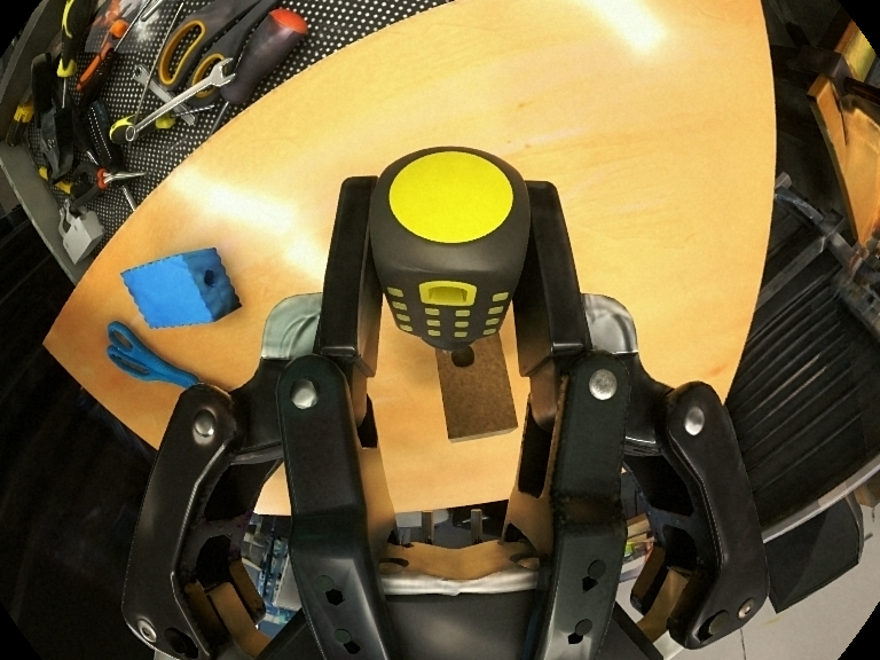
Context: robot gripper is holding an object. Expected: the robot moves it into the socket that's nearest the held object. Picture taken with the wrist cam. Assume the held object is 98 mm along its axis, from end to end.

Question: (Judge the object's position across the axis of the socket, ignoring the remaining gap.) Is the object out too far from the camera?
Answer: No
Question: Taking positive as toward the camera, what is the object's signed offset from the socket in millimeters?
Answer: +5.2 mm
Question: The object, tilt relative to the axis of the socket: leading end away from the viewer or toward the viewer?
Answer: away
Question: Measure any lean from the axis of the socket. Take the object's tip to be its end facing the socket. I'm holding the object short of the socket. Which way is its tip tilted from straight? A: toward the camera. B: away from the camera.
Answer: B
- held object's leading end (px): [448, 350]
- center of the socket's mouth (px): [463, 356]
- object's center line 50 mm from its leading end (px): [449, 302]
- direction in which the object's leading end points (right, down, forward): [0.01, 0.33, 0.94]
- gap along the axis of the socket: 26.7 mm
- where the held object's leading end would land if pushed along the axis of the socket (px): [451, 367]
